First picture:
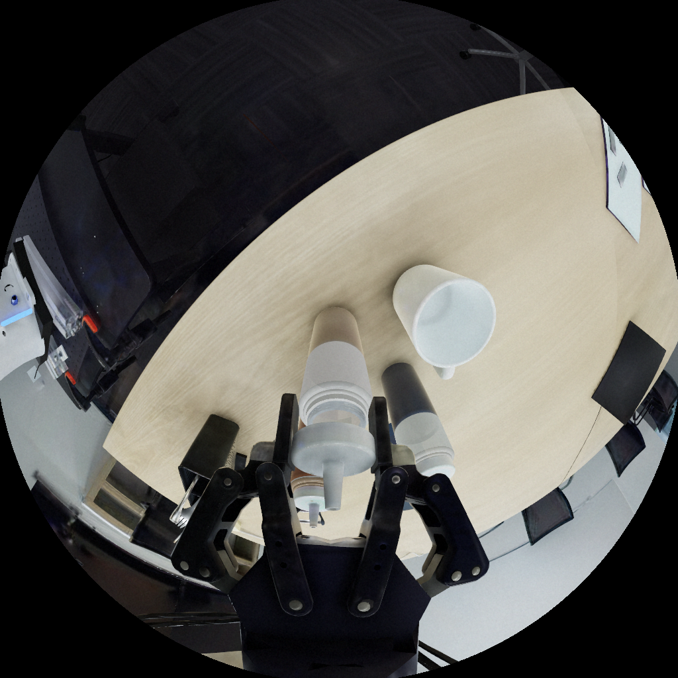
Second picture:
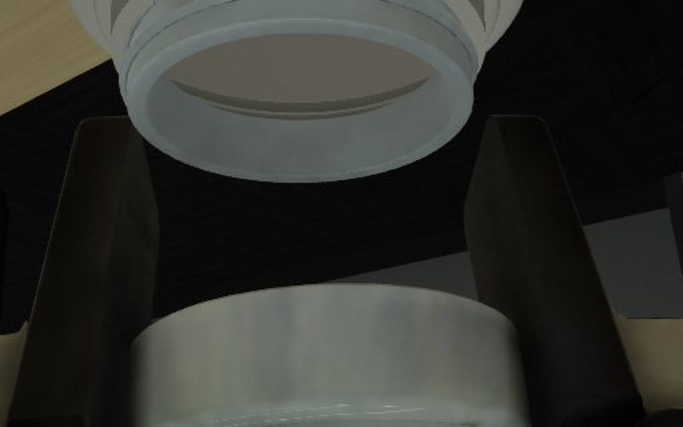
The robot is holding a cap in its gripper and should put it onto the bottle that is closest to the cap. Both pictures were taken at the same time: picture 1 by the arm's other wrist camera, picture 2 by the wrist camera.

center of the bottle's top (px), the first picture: (336, 428)
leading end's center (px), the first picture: (333, 444)
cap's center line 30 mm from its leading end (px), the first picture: (332, 502)
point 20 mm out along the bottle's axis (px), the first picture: (336, 455)
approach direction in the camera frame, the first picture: [-0.02, -0.44, 0.90]
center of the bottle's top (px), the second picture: (302, 119)
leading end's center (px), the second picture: (325, 356)
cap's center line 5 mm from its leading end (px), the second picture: (327, 403)
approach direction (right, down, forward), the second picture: [-0.04, -0.94, 0.34]
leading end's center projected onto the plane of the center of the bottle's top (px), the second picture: (319, 168)
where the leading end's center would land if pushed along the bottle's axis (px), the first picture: (333, 413)

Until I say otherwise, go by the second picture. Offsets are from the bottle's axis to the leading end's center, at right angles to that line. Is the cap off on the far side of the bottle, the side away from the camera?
Yes

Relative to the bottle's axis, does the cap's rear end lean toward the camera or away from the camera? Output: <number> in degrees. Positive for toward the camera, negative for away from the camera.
8.7

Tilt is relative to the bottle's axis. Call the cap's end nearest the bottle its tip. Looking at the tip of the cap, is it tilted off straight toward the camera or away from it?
Away
